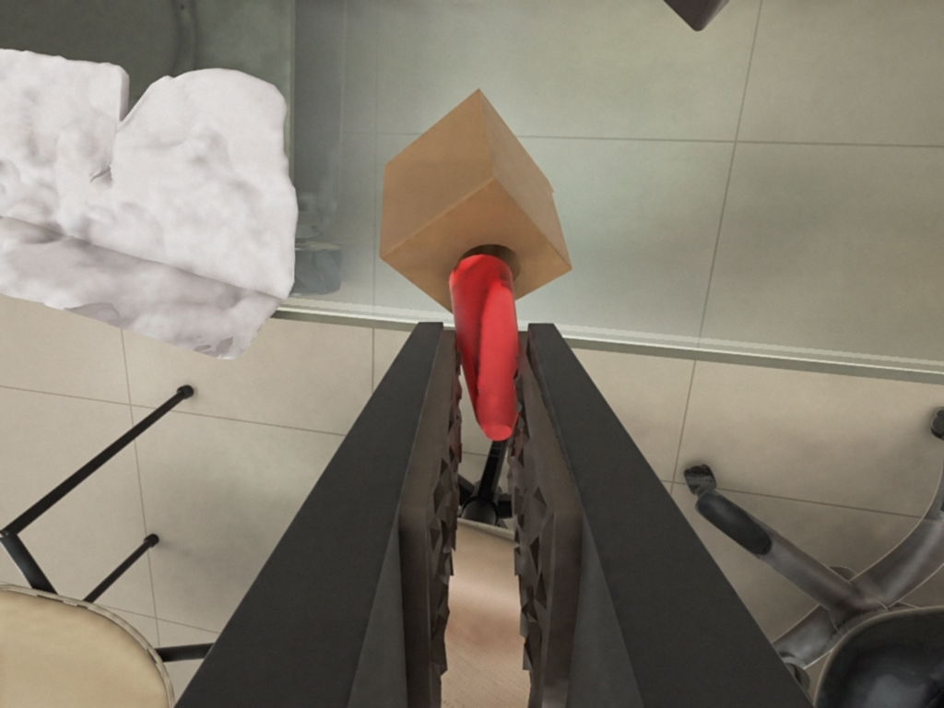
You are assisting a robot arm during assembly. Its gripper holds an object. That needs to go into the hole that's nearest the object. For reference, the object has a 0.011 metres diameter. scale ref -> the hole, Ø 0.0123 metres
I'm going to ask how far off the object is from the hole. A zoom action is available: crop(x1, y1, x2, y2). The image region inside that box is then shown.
crop(310, 160, 700, 550)
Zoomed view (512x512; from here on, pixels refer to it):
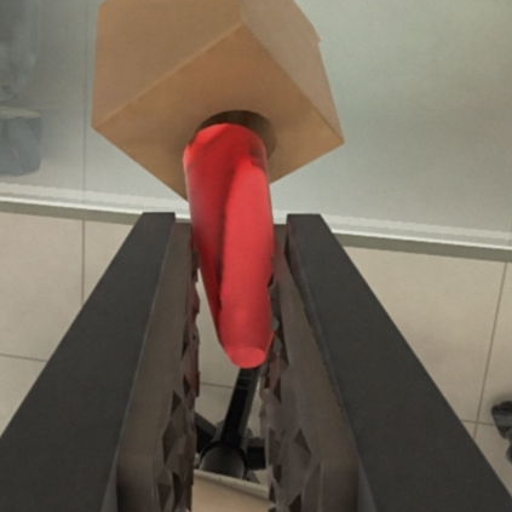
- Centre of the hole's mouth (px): (234, 143)
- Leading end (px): (224, 158)
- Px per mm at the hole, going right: 7.0
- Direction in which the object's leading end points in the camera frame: [-0.06, -0.72, 0.70]
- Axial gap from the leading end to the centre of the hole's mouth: 0.59 cm
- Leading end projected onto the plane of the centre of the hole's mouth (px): (221, 128)

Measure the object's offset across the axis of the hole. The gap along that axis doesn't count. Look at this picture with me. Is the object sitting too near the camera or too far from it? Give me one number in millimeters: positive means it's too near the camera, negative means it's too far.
+3.1 mm

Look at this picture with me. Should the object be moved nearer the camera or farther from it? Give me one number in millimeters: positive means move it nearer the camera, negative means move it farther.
-3.1 mm

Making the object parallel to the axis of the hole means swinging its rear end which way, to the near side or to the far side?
Far side

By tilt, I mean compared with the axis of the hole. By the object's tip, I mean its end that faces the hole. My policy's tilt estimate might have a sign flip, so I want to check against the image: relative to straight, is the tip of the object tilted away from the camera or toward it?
The tip is tilted away from the camera.
